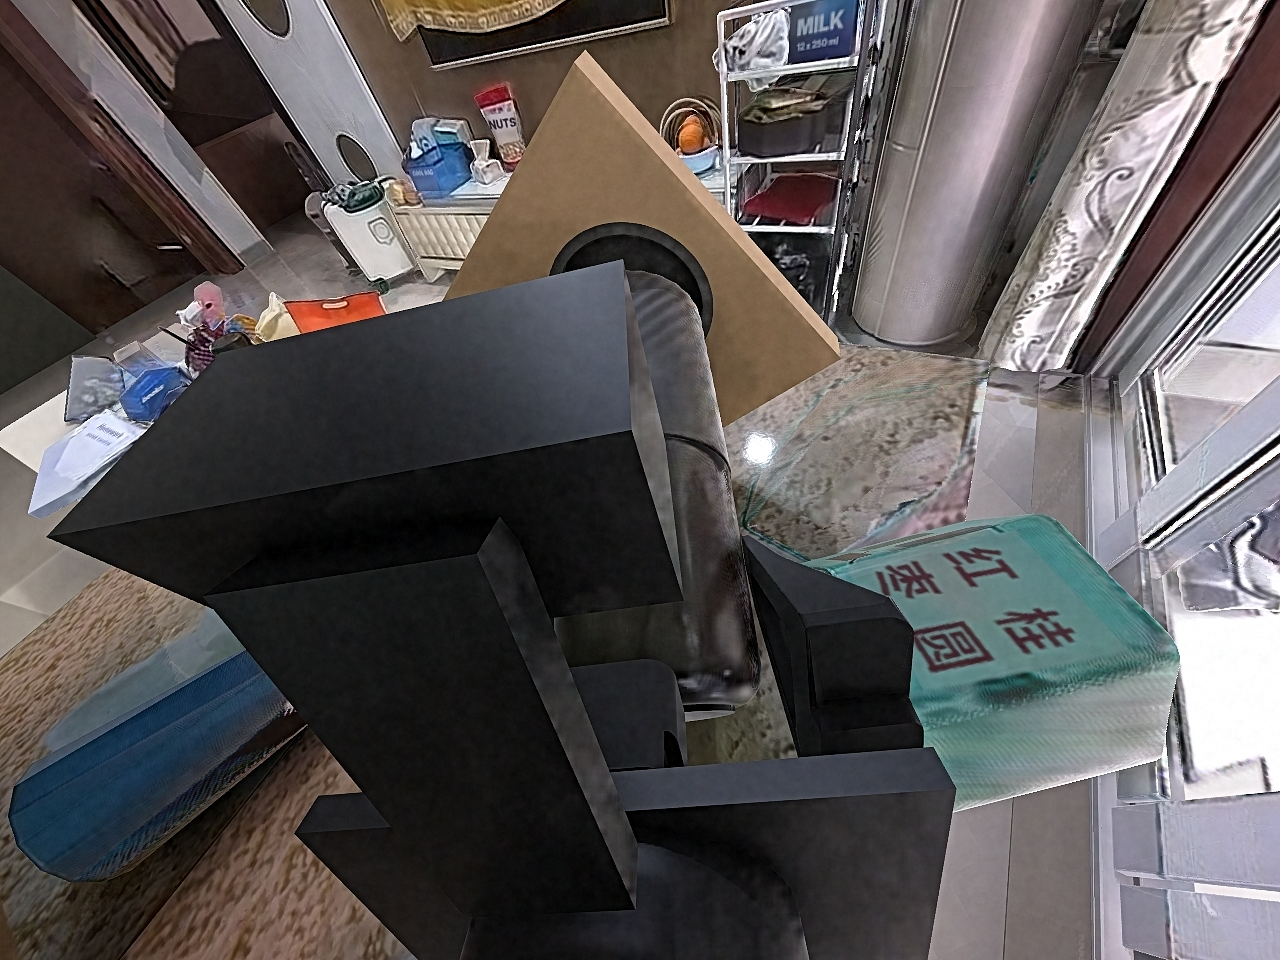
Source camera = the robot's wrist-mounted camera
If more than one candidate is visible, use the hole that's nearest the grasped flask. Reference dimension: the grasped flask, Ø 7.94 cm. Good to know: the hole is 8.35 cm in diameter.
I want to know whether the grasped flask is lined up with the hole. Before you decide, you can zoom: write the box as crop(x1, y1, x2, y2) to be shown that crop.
crop(280, 100, 1010, 830)
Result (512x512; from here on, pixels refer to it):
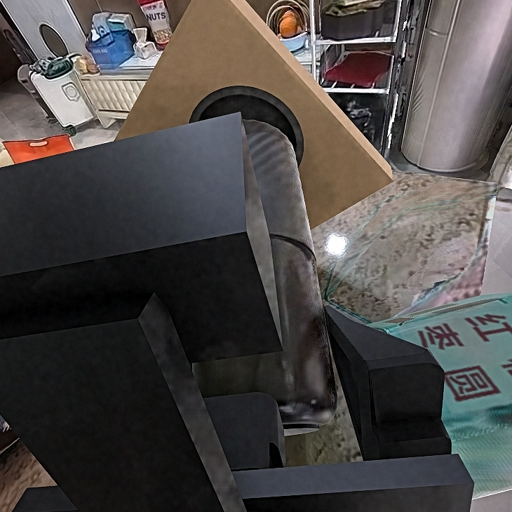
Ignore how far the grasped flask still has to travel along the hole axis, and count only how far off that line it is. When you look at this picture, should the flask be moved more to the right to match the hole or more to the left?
left
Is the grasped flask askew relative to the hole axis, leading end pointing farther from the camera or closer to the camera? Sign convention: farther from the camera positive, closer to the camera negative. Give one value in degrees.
-1
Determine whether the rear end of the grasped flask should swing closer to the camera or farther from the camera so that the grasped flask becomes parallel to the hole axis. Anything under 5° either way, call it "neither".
neither
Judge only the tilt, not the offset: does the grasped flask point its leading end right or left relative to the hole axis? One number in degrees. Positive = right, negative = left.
-13
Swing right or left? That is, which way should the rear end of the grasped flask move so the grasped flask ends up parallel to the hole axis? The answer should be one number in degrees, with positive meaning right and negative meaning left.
-13
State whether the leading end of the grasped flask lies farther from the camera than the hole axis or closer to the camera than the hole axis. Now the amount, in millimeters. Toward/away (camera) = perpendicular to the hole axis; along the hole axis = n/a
Closer, 2.0 mm
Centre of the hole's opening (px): (245, 147)
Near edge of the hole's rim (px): (258, 97)
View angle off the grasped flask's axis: 41°
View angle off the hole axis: 34°
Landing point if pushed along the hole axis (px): (249, 146)
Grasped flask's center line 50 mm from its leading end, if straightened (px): (231, 212)
